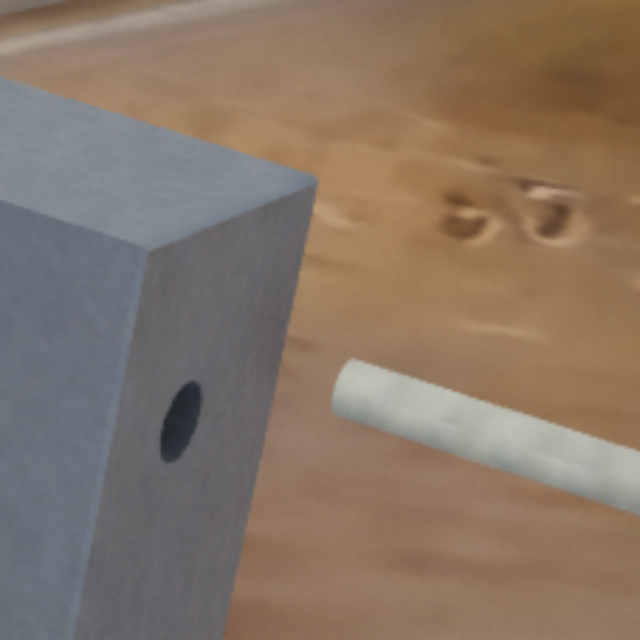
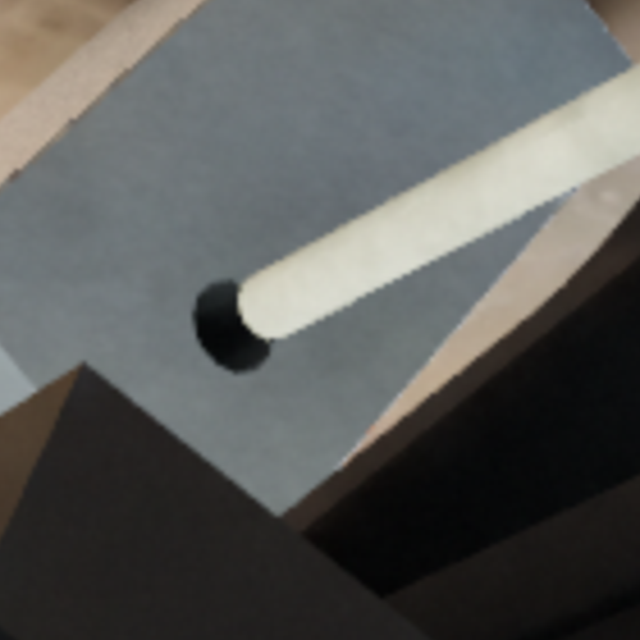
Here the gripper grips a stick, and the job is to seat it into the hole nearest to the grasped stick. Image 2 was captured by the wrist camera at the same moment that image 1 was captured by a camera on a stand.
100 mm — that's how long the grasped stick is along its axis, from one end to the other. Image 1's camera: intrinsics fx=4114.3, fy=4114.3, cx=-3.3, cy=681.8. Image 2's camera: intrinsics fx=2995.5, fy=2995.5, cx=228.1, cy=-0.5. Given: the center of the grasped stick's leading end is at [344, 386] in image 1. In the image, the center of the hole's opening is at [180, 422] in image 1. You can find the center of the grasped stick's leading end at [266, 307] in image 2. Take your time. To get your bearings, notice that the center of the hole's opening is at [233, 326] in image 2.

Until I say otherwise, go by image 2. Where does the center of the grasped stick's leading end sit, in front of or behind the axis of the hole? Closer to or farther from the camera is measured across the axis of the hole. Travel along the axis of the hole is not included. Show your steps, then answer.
Image 2: leading end at [266, 307], hole at [233, 326]
Image 1: leading end at [344, 386], hole at [180, 422]
Let g be the gap along the axis, d the offset away from image 2's camera, and s the offset downward in image 2
s ≈ -0.1 mm
In image 2 it looks 2.7 mm out along the axis: 0.64 g + 0.77 d = 2.7
In image 1 it looks 11.7 mm out along the axis: 0.93 g + 0.04 d - 0.37 s = 11.7
Solving: g = 12.8 mm, d = -7.2 mm
Final answer: in front
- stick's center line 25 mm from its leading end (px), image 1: [626, 479]
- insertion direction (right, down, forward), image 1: [-0.86, -0.33, 0.39]
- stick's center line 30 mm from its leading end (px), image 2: [534, 163]
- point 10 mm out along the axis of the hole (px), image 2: [310, 285]
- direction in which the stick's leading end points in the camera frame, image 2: [-0.56, 0.38, 0.74]
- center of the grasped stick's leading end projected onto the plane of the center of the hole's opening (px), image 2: [167, 359]
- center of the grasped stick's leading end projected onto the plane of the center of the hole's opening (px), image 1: [206, 340]
